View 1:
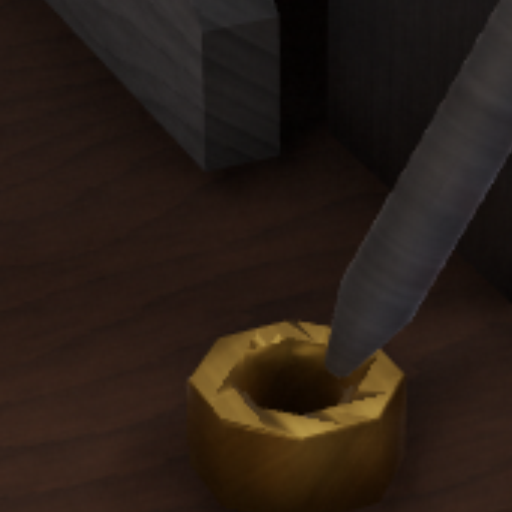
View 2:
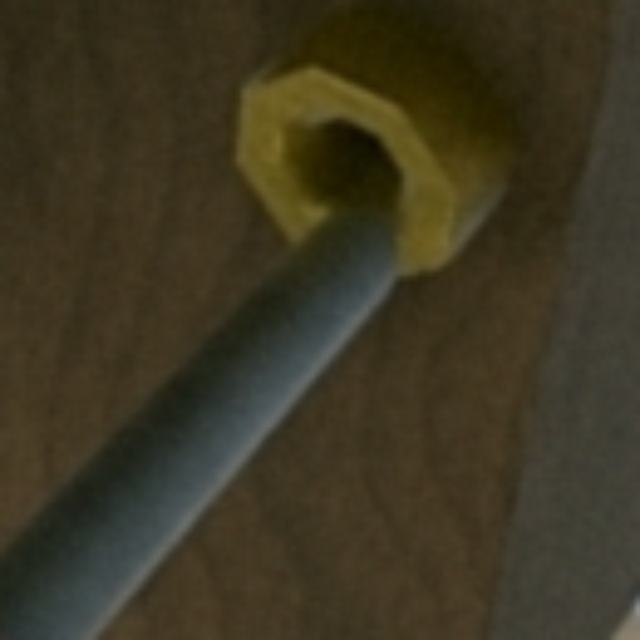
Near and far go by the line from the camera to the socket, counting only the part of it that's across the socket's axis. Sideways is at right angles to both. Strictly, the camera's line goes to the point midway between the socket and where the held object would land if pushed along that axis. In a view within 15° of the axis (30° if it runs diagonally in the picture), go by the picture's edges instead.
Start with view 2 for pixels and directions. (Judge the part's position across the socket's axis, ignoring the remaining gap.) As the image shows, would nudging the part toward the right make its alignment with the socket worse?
Yes

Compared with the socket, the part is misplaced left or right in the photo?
Right

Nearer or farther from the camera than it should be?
nearer

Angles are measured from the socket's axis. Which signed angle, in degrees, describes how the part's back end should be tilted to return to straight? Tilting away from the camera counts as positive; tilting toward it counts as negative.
+26°

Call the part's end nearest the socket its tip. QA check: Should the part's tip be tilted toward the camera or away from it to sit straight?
The tip should be tilted 26° toward the camera.
